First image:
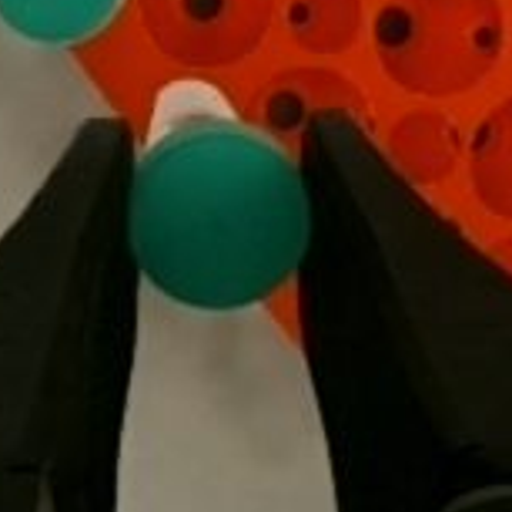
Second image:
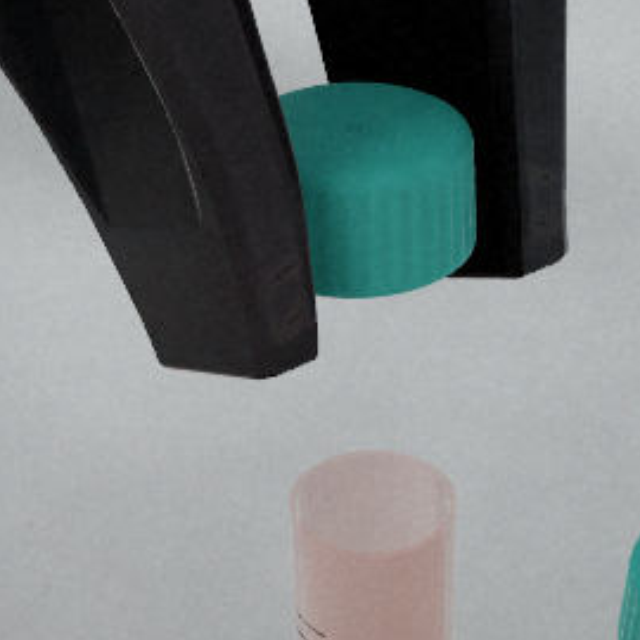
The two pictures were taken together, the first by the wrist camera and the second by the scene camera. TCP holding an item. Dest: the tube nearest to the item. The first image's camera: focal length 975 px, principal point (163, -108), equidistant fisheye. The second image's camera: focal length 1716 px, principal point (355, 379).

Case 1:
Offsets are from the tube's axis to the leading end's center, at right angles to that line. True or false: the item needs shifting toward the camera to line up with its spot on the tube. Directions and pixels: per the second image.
False

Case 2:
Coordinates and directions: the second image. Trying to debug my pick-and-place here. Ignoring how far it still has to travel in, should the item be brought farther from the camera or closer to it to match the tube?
Farther

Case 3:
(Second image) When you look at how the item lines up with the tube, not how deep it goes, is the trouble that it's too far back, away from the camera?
No

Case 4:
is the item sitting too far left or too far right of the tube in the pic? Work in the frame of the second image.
too far left
